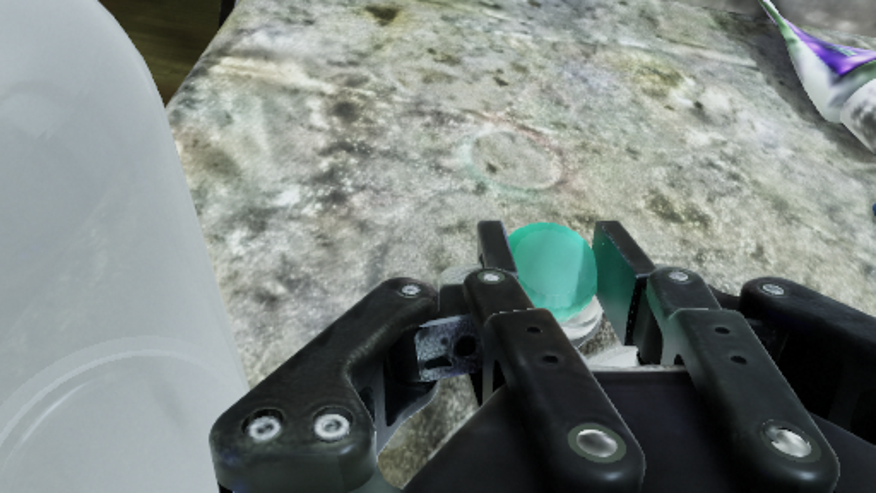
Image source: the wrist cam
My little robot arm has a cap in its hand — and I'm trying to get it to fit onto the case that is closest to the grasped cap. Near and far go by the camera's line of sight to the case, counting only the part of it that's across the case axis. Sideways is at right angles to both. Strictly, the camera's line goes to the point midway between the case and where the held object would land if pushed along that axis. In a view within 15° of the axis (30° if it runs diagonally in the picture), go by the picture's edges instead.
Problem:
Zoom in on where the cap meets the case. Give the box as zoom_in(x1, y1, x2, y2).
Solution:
zoom_in(390, 190, 650, 450)
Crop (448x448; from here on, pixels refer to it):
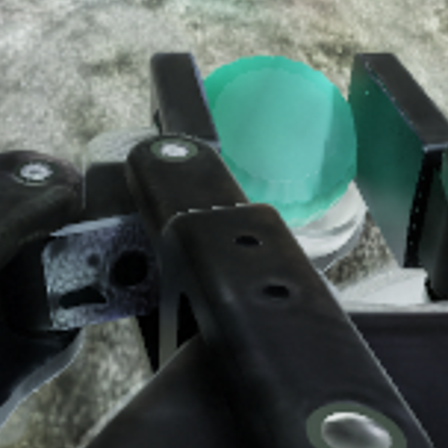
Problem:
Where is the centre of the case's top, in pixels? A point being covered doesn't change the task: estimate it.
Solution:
[300, 174]
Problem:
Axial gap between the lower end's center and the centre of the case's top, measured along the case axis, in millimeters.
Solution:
6.9 mm
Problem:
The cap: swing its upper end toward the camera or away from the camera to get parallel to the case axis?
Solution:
away
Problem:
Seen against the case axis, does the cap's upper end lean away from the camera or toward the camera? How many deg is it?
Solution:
11.6° toward
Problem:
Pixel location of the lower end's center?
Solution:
[263, 148]
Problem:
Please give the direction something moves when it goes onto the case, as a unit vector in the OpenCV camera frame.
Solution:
[-0.12, 0.62, 0.77]
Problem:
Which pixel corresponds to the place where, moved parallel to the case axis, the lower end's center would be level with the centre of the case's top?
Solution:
[254, 170]
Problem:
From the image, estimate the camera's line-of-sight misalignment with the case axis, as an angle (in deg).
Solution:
39.5
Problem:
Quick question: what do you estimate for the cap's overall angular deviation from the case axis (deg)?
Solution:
11.6
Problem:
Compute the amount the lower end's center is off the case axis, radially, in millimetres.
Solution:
8.8
